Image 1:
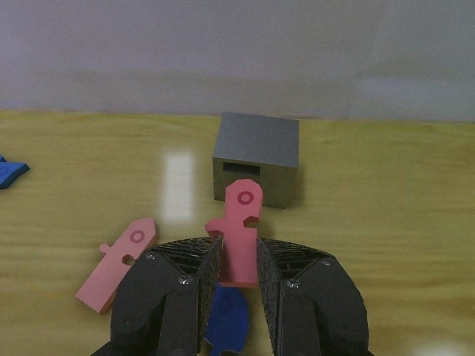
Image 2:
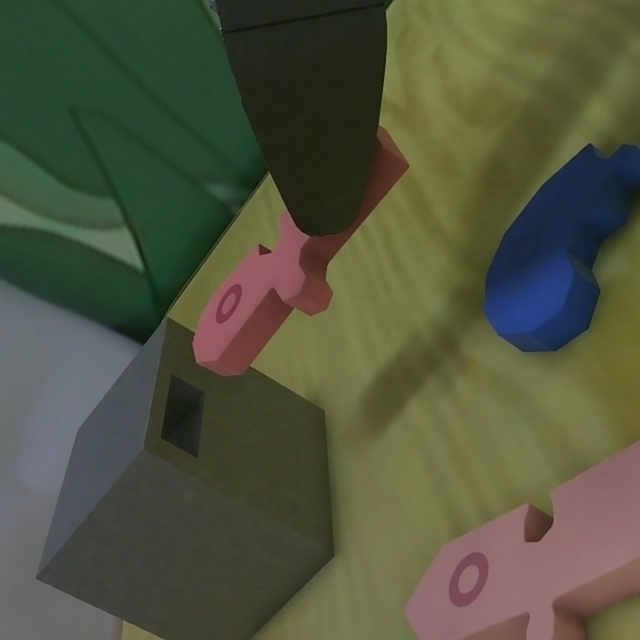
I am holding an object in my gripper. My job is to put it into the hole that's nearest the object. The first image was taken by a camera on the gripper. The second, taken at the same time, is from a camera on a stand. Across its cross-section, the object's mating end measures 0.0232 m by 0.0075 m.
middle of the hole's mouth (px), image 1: (241, 168)
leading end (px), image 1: (245, 182)
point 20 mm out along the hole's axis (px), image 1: (237, 192)
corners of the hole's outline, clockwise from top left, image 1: (222, 161), (260, 166), (259, 175), (222, 171)
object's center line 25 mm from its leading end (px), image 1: (242, 216)
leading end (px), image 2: (206, 359)
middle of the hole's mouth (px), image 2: (184, 414)
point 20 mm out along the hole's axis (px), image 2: (232, 355)
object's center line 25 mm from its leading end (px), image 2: (270, 280)
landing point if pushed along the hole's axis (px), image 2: (174, 398)
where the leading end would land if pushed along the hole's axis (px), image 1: (247, 166)
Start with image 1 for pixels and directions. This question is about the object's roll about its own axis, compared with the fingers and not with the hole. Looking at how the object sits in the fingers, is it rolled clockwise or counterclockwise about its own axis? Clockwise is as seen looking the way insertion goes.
counterclockwise
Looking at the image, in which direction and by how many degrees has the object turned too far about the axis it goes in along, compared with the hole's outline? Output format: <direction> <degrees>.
counterclockwise 9
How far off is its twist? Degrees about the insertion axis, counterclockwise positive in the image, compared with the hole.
+9
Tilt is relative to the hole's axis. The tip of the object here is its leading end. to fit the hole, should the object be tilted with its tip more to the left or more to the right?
right
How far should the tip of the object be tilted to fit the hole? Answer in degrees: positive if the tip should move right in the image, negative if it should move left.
+3°
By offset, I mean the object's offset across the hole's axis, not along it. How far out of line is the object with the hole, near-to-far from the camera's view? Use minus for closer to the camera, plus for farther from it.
-3.1 mm
